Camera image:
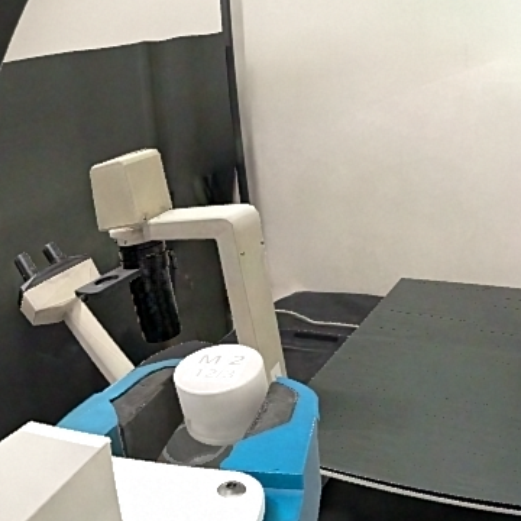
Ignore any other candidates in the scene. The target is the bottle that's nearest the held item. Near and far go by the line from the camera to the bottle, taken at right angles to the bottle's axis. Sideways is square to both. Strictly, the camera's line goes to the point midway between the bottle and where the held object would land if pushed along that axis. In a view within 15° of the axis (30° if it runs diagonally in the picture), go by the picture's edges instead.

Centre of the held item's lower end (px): [229, 415]
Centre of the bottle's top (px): [195, 441]
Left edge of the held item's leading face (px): [186, 427]
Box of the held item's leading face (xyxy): [186, 390, 273, 445]
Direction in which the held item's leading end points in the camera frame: [0.05, 0.90, 0.43]
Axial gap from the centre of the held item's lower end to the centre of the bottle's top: 16 mm
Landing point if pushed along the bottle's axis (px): [236, 441]
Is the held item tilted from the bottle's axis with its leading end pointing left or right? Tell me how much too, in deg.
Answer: 1 degree left
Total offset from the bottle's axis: 21 mm
